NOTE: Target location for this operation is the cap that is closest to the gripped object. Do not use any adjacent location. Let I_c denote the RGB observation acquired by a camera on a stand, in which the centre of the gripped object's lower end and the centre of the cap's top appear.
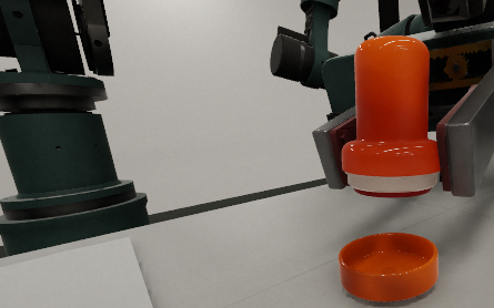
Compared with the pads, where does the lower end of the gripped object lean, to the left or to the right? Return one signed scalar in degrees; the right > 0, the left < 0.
-2

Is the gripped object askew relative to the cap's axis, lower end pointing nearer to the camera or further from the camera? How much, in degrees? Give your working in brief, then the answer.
If it were straight, the gripped object would be seen about 77° from end-on
It's seen about 77° from end-on
Its upper end leans 77 - 77 = 0°
Answer: 0°

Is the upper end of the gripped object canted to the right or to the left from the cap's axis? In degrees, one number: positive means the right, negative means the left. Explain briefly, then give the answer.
Lower end at [392, 188]
30 mm back along its center line: [391, 66]
If it were straight, that would be at [384, 67]
The difference has a component of 7.3 px to the right
At about 4.16 px/mm, that's 7.3 / 4.16 = 1.8 mm
Its upper end leans asin(1.8 / 30) = 3° that way, so its lower end points to the left
Answer: 3

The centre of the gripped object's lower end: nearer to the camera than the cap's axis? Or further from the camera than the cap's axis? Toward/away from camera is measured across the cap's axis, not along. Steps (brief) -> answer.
Lower end at [392, 188], cap at [387, 250]
Gap along the axis ≈ 14.9 mm
Pushed straight on, it lands at [395, 241]
Its miss has a component of 8.0 px further from the camera
Scale that way ≈ 1.53 px/mm
Offset = 8.0 / 1.53 = 5.2 mm
Answer: Further

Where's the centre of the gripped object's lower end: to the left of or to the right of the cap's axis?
Right
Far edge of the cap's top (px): [386, 232]
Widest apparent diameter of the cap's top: 100 px
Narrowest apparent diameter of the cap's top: 42 px
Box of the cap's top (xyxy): [337, 232, 437, 275]
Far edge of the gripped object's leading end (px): [391, 180]
